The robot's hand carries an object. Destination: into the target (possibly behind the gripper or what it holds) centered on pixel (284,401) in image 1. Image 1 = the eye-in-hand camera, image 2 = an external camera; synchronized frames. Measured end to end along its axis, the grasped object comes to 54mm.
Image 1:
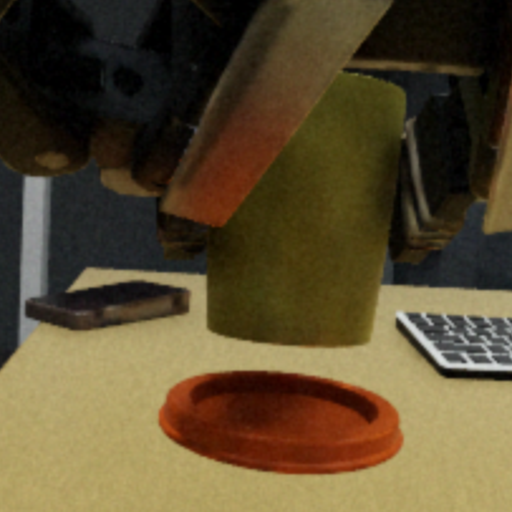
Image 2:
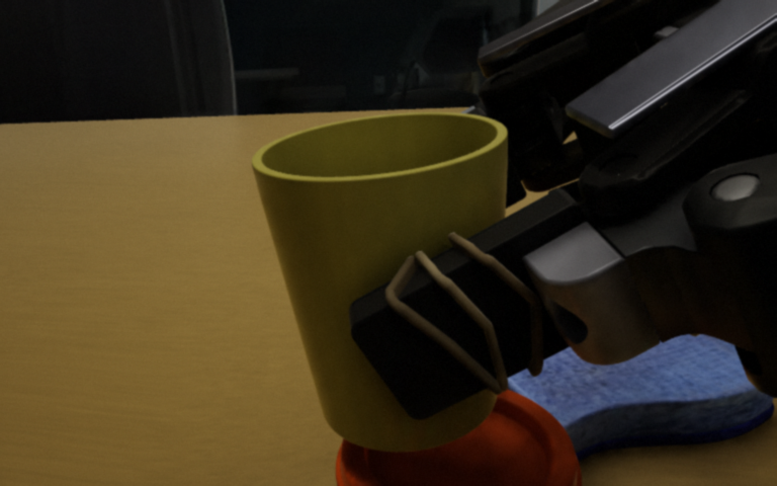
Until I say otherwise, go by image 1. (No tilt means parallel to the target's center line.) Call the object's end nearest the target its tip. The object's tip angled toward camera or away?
toward
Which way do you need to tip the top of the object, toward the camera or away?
toward
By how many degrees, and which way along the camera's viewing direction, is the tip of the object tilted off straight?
5° toward the camera
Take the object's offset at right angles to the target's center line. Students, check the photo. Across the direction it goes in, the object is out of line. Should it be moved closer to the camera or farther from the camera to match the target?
Closer
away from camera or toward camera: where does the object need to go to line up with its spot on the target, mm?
toward camera, 10.0 mm
